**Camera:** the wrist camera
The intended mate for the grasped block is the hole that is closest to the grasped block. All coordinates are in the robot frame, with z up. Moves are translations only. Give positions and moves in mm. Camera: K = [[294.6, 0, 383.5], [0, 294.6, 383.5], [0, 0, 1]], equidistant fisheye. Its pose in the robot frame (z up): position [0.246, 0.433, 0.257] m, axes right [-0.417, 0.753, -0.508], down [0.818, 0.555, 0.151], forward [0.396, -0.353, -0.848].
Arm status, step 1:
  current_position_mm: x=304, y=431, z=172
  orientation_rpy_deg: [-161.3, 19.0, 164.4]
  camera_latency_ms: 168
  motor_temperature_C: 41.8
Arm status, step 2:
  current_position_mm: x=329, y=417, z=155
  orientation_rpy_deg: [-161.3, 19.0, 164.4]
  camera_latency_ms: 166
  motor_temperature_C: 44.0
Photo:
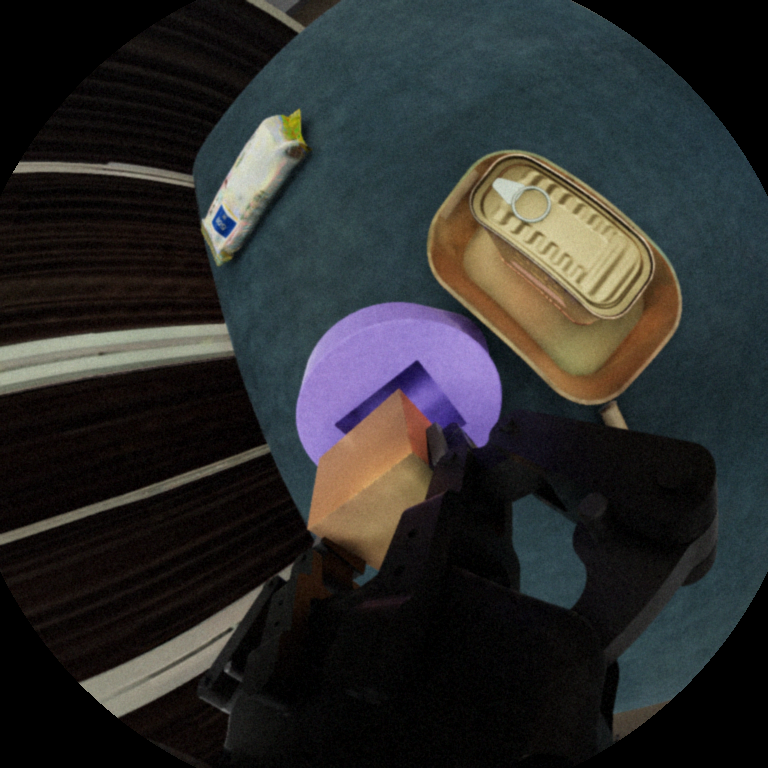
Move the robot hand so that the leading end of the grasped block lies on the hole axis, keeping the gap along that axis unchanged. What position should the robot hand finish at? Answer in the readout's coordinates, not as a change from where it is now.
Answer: x=322, y=423, z=150

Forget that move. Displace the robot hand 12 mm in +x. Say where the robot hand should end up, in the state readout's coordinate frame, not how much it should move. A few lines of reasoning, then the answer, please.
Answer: Now at x=329, y=417, z=155
Move by x=12, y=0, z=0
x: 329 + 12 = 341
y: 417 + 0 = 417
z: 155 + 0 = 155
Answer: x=341, y=417, z=155
